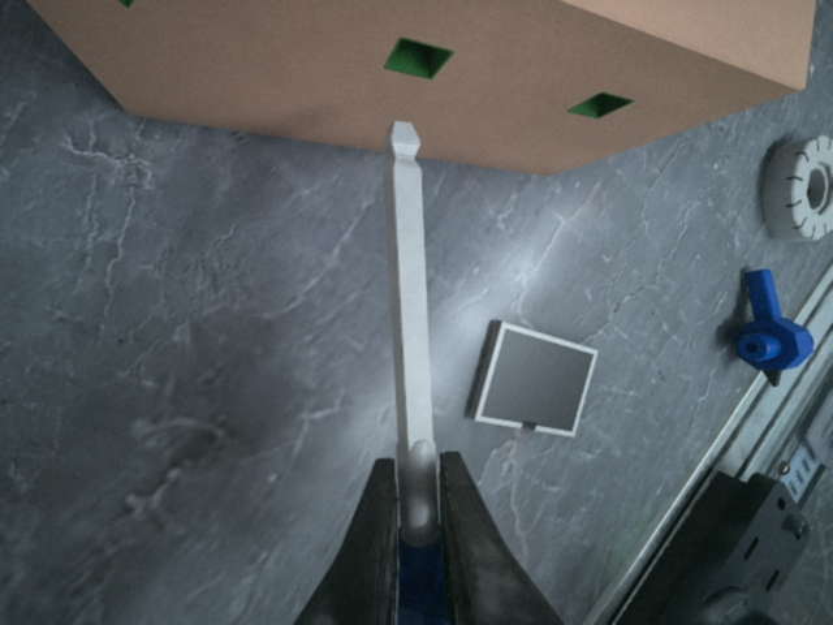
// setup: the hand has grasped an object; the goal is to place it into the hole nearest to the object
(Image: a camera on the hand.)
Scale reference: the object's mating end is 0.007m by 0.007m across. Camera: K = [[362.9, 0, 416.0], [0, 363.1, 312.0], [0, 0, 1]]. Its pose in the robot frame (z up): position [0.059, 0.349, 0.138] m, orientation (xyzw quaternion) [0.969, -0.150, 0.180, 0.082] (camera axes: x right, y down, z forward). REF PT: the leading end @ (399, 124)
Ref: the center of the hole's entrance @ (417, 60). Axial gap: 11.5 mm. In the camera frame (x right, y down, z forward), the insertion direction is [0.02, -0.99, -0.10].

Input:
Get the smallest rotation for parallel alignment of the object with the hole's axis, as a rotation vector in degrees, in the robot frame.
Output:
[2, -1, -3]
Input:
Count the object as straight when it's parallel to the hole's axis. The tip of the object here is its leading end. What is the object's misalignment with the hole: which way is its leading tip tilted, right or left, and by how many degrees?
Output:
Left, 4 degrees
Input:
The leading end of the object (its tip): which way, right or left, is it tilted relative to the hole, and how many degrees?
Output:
Left, 4°
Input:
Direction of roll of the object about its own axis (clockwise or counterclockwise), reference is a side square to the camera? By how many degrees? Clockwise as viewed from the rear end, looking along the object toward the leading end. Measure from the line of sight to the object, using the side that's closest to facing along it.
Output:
21 deg clockwise
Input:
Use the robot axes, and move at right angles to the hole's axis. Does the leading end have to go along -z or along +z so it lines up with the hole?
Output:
+z
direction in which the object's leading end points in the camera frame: [-0.05, -0.99, -0.10]
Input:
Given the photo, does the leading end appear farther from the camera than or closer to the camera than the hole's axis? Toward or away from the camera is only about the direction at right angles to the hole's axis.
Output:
farther
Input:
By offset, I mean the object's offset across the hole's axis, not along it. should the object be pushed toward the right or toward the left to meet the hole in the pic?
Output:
toward the right
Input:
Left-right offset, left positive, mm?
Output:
4 mm
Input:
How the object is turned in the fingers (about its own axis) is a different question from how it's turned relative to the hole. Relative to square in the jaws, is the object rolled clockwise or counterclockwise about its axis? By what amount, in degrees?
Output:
22 deg clockwise
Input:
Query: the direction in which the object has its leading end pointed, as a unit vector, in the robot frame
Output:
[0.24, 0.97, -0.03]
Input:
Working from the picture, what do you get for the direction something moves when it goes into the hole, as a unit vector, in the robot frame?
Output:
[0.30, 0.95, 0.00]
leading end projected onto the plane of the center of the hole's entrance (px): (400, 71)
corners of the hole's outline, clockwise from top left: (401, 38), (451, 52), (430, 78), (385, 67)
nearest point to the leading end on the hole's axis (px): (416, 116)
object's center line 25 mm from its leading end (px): (404, 234)
